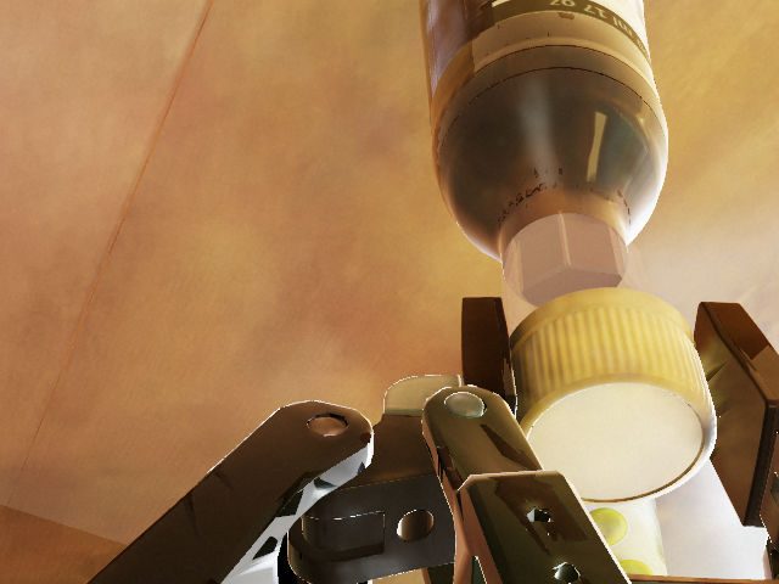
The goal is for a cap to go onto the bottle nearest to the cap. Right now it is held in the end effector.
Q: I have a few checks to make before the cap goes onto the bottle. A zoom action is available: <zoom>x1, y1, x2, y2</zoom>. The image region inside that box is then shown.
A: <zoom>350, 130, 760, 540</zoom>
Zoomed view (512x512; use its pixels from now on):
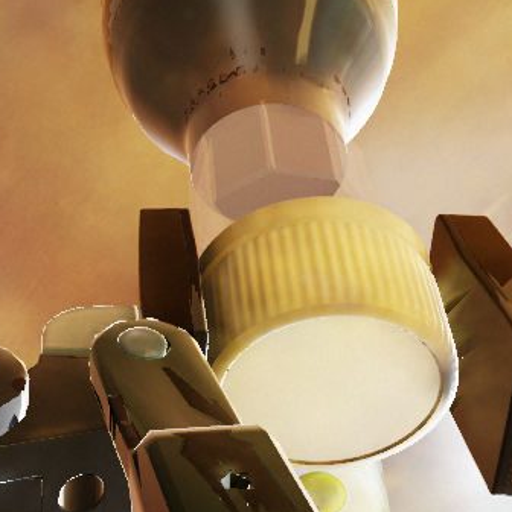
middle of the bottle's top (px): [283, 235]
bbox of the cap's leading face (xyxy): [189, 195, 430, 369]
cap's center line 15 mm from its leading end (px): [324, 368]
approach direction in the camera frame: [0.05, -0.65, 0.76]
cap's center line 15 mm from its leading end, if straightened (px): [322, 369]
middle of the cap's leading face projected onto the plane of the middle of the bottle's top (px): [296, 215]

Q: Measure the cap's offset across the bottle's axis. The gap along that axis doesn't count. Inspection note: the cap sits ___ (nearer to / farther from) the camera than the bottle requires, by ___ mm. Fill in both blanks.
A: Nearer to, 4 mm
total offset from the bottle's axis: 4 mm
